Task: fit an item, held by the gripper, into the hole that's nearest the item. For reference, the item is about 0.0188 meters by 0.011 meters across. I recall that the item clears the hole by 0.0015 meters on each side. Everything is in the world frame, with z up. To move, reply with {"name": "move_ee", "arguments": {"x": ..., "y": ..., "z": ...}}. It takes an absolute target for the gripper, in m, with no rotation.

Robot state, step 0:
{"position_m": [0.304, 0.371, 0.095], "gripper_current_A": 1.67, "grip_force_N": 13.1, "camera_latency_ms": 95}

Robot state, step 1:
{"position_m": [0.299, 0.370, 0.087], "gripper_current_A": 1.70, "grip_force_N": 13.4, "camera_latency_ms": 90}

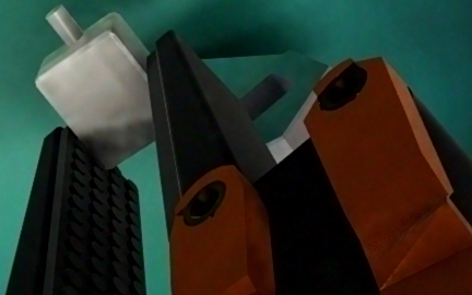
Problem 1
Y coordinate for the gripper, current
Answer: 0.370 m
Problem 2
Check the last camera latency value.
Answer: 90 ms
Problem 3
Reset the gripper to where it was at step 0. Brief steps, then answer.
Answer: Now at [0.299, 0.370, 0.087]
Move by [0.005, 0.001, 0.008]
x: 0.299 + 0.005 = 0.304
y: 0.370 + 0.001 = 0.371
z: 0.087 + 0.008 = 0.095
=> {"name": "move_ee", "arguments": {"x": 0.304, "y": 0.371, "z": 0.095}}
